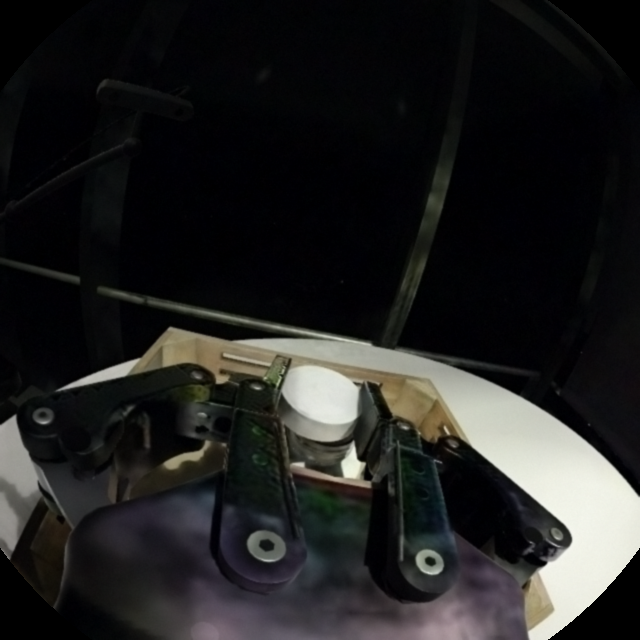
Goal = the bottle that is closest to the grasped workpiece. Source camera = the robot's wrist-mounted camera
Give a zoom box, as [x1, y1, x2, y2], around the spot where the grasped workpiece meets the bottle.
[250, 320, 430, 500]
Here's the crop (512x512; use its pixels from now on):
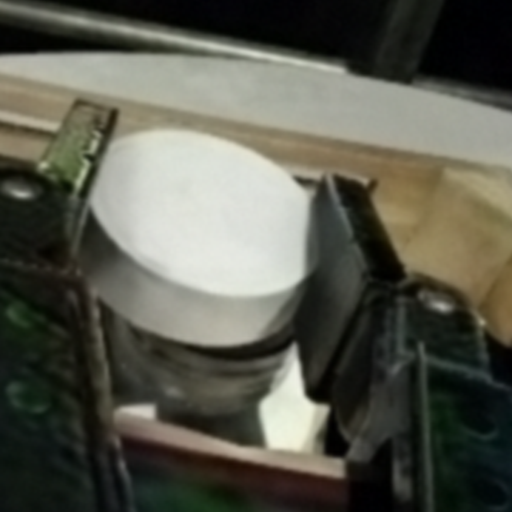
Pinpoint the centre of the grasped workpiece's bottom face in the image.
(188, 254)
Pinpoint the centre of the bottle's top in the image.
(218, 286)
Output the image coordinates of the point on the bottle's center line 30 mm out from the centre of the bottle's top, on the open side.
(269, 156)
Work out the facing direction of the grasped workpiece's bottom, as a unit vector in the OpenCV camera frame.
[-0.28, 0.88, 0.39]
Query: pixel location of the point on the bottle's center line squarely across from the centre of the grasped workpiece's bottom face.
(236, 243)
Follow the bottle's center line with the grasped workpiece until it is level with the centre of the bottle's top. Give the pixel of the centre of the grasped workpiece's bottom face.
(173, 298)
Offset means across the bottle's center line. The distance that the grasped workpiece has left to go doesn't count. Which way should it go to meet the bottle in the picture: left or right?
Right
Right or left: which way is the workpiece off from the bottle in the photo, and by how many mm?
Left, 6.8 mm
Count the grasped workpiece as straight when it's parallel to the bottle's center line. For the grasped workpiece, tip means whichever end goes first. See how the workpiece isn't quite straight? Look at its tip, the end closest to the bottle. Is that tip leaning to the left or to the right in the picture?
Left
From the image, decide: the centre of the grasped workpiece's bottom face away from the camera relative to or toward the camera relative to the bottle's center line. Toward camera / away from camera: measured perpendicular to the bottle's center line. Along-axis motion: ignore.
Toward
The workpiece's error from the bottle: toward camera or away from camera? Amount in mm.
Toward camera, 7.1 mm.
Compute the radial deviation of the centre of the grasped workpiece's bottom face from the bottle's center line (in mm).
9.8 mm
